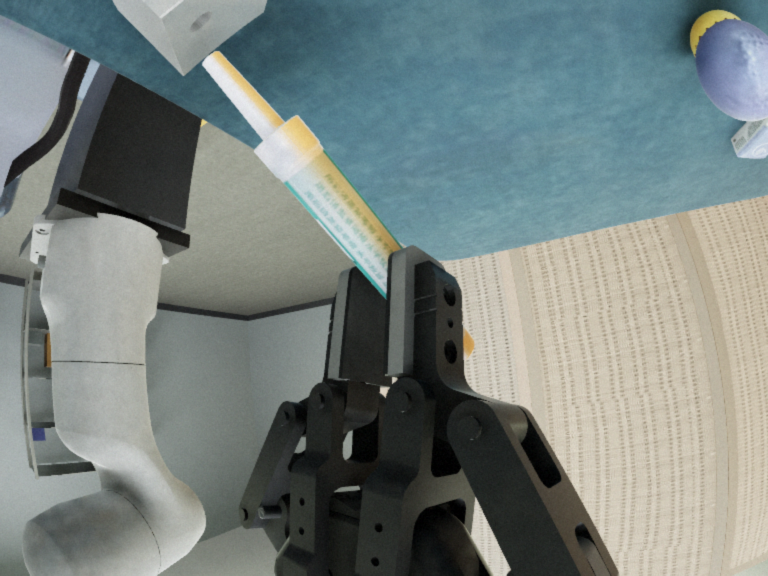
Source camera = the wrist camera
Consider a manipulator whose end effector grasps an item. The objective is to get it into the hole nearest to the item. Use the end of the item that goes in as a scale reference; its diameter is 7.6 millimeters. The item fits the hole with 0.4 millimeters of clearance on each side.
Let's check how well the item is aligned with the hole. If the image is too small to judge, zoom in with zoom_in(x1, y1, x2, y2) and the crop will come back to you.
zoom_in(140, 0, 300, 160)
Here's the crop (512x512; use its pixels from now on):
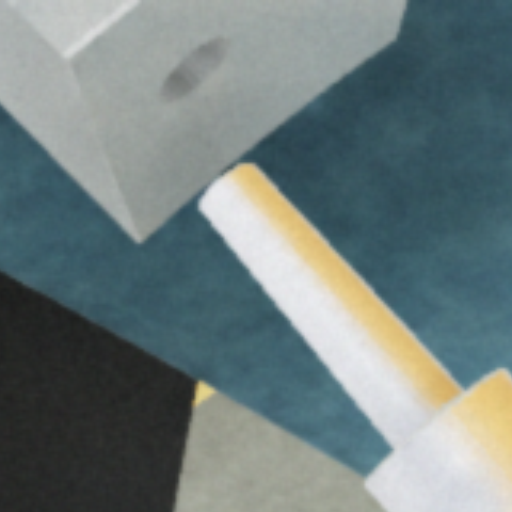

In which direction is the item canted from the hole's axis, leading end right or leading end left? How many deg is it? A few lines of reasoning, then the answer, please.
Leading end at (226, 185)
30 mm back along its center line: (432, 423)
If it were straight, that would be at (446, 412)
The difference has a component of 17.2 px left
At about 11.41 px/mm, that's 17.2 / 11.41 = 1.5 mm
Its back end leans asin(1.5 / 30) = 3° that way, so its leading end points right
Answer: 3 degrees right

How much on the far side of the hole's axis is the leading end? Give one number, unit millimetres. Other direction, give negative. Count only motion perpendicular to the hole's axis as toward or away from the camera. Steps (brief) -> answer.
Leading end at (226, 185), hole at (194, 70)
Gap along the axis ≈ 12.7 mm
Pushed straight in, it lands at (139, 99)
Its miss has a component of 15.9 px closer to the camera
Scale that way ≈ 3.73 px/mm
Offset = 15.9 / 3.73 = 4.3 mm
Answer: -4.3

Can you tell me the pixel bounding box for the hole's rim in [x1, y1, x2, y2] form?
[159, 37, 230, 102]

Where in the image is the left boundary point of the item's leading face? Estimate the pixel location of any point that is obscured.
(199, 209)

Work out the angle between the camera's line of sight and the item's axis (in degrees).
71
